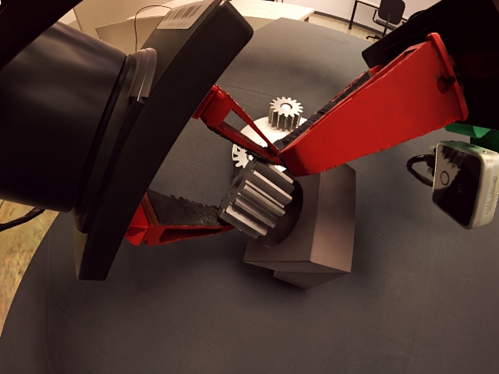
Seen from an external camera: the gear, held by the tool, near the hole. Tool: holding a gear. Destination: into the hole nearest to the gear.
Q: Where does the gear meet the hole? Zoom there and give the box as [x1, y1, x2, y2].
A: [210, 150, 340, 280]
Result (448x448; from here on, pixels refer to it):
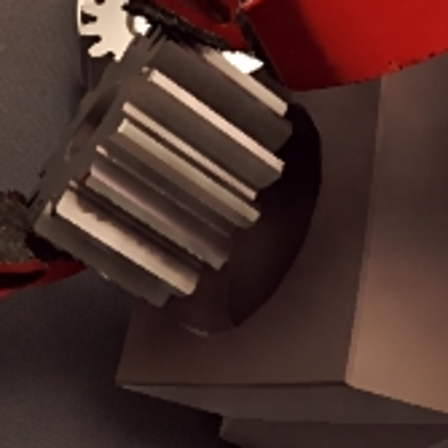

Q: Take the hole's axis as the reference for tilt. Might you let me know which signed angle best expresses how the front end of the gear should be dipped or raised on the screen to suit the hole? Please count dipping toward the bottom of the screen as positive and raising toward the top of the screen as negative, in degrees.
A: -10°

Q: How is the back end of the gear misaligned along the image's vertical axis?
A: Tilted up

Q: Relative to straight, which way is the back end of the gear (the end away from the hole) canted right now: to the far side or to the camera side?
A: Far side

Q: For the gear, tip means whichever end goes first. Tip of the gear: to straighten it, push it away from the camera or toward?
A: Away
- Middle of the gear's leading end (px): (210, 199)
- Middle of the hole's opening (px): (236, 213)
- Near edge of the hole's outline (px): (304, 243)
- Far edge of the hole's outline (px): (185, 190)
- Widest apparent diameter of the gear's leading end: 244 px
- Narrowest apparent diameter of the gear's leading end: 90 px
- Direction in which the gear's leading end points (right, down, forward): [0.80, 0.55, 0.23]
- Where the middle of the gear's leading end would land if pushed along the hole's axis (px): (237, 211)
